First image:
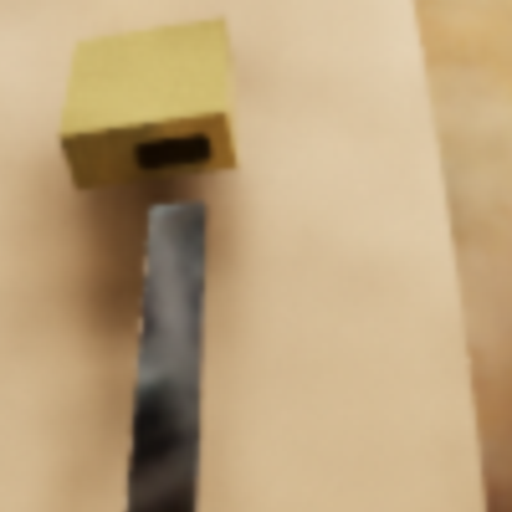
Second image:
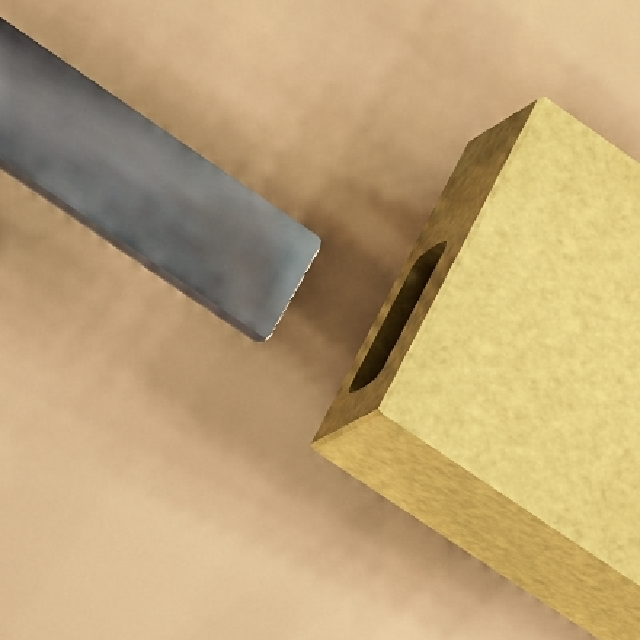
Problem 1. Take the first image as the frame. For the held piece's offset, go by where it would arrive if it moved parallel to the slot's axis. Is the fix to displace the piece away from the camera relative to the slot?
No

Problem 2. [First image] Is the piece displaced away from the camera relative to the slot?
Yes

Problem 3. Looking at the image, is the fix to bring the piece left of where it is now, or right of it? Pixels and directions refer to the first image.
The fix is to bring it left.
